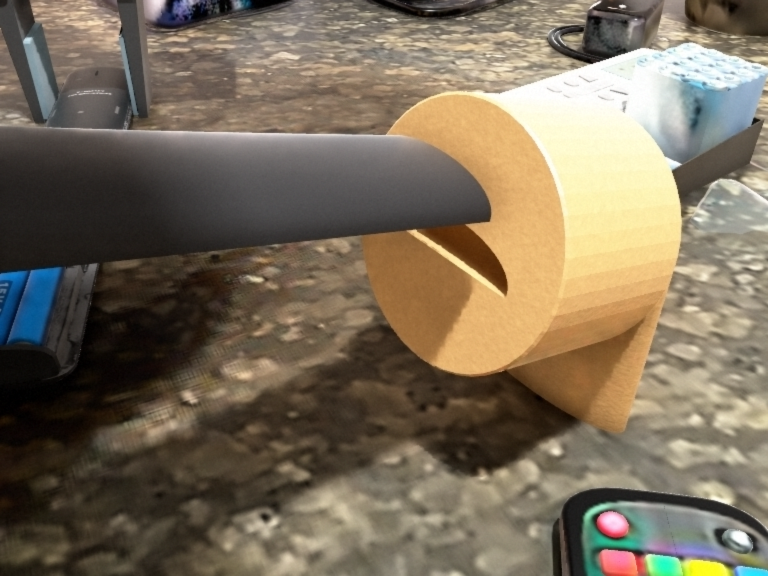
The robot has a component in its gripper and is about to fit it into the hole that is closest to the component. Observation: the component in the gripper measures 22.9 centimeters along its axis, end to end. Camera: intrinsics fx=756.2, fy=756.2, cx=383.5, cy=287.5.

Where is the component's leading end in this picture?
(432, 166)
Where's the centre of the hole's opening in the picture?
(449, 237)
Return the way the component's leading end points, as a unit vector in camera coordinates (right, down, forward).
[0.75, -0.11, 0.65]
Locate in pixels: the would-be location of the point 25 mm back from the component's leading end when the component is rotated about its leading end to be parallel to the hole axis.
(341, 168)
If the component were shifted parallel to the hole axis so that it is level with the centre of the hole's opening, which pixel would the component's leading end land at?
(455, 165)
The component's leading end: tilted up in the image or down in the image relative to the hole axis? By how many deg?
1 degree down
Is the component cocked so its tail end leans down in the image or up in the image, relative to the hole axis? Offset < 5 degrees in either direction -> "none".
none
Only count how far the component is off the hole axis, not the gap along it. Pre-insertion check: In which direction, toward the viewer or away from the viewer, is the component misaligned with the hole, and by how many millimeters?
Toward the viewer, 3.4 mm
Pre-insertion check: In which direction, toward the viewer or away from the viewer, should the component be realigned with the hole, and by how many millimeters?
Away from the viewer, 3.4 mm
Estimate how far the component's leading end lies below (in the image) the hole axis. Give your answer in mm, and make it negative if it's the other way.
-15.9
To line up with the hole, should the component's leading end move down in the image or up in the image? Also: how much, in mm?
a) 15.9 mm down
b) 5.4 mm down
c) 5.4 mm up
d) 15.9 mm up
a
